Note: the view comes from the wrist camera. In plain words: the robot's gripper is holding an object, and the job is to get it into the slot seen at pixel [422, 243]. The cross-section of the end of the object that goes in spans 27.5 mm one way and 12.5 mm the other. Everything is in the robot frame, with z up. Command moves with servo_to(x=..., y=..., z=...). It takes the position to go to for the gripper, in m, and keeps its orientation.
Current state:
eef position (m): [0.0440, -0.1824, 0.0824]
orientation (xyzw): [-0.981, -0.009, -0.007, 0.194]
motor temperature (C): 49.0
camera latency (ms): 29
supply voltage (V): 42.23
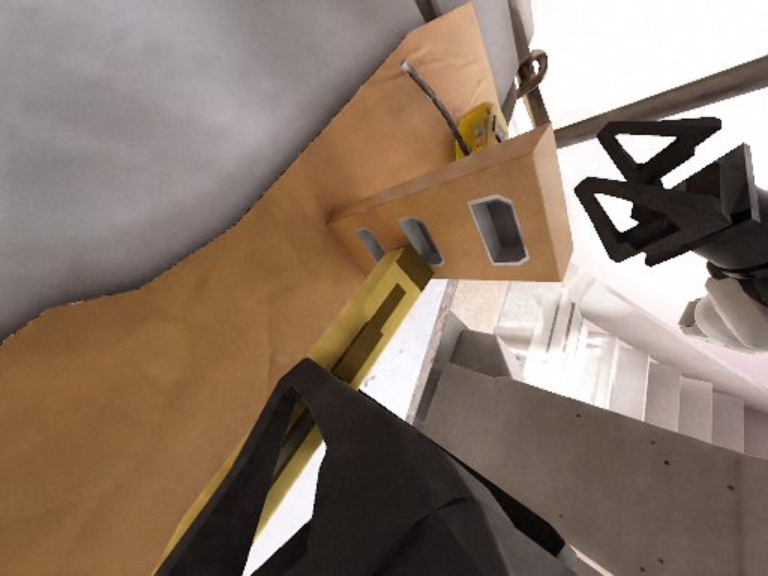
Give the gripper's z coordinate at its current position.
0.0824
